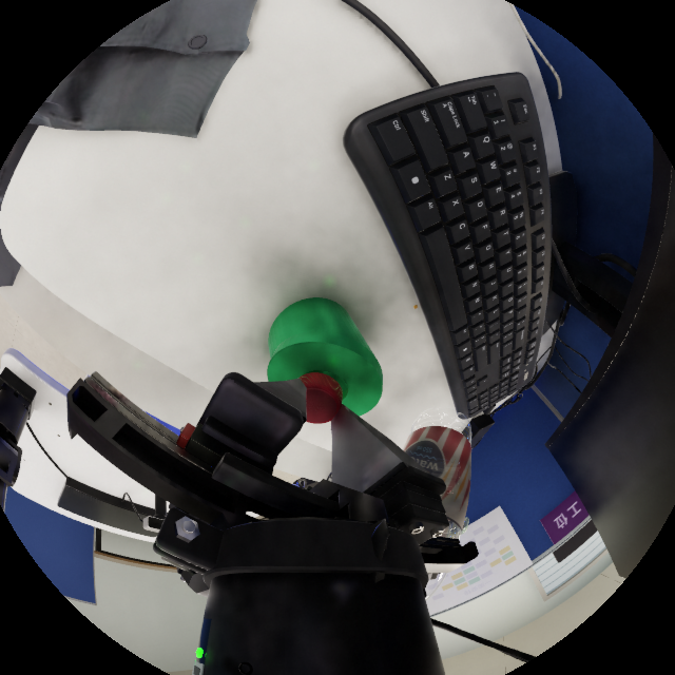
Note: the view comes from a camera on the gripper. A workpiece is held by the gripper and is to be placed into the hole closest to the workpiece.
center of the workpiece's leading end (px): (317, 393)
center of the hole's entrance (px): (323, 388)
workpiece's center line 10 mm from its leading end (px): (315, 404)
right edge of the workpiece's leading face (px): (342, 398)
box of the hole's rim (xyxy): [298, 370, 348, 403]
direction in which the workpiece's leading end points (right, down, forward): [0.06, -0.45, 0.89]
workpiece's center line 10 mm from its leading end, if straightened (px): (314, 406)
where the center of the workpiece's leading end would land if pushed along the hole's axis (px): (321, 378)
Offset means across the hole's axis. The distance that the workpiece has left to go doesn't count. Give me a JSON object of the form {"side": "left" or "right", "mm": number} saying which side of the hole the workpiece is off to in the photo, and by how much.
{"side": "left", "mm": 2.7}
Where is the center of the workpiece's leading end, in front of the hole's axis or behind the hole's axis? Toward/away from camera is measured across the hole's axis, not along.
in front
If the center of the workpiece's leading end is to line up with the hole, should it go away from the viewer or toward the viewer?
away
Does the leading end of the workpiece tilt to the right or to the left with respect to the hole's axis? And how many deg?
2 deg left
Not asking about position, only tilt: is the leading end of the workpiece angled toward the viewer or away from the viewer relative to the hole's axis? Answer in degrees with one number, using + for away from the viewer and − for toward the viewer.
13
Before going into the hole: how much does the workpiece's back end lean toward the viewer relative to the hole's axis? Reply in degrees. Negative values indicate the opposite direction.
13
